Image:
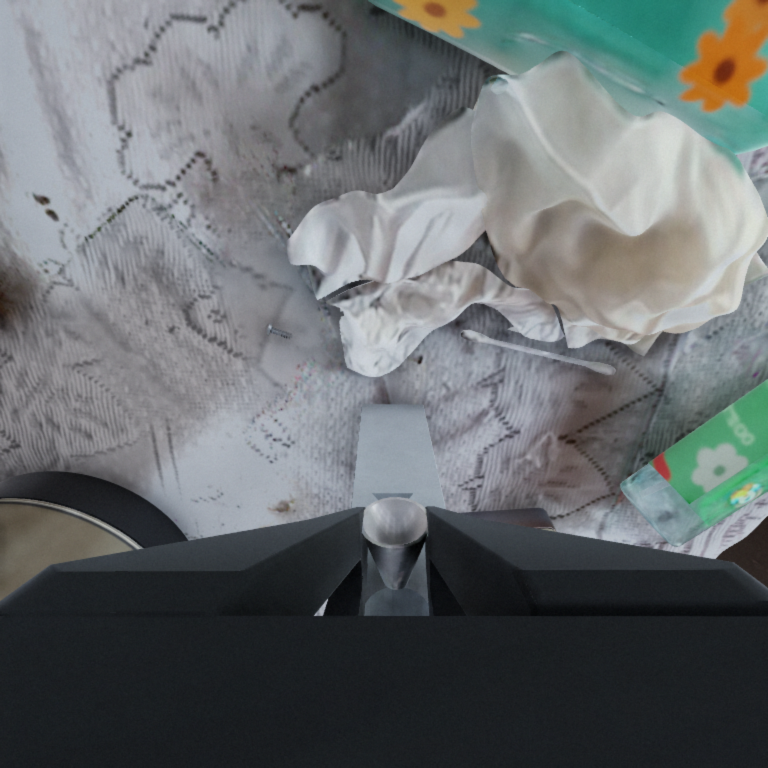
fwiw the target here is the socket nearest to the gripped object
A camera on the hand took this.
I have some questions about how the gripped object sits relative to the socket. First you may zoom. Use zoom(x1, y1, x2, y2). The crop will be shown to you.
zoom(290, 470, 490, 670)
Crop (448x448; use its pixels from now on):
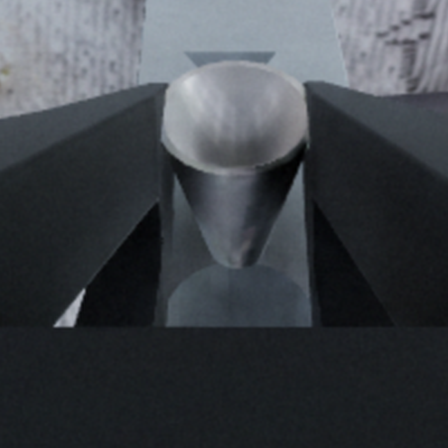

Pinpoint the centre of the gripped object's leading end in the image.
(236, 248)

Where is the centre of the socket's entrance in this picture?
(240, 323)

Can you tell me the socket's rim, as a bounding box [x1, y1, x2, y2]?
[162, 261, 318, 395]

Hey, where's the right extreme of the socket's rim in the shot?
(318, 327)

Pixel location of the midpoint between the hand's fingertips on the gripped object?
(238, 139)

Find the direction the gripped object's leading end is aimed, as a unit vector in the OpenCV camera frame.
[0.01, 0.91, 0.43]

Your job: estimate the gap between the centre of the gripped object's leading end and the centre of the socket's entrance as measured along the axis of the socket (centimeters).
0.46 cm

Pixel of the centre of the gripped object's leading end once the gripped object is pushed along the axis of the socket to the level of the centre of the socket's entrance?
(236, 280)

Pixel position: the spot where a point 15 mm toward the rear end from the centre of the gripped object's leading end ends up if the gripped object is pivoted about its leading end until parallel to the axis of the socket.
(239, 134)

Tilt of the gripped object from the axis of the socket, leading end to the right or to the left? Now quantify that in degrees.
Right, 1°

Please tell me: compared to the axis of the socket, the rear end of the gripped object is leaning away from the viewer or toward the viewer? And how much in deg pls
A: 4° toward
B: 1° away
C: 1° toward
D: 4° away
A

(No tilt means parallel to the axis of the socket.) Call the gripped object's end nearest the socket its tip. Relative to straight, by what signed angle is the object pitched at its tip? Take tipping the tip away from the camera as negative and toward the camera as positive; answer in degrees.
-4°

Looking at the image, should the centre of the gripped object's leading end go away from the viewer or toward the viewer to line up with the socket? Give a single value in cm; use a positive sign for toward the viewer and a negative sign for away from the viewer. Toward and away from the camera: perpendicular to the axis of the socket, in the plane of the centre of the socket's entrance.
0.54

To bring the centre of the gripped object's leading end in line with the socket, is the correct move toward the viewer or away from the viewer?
Toward
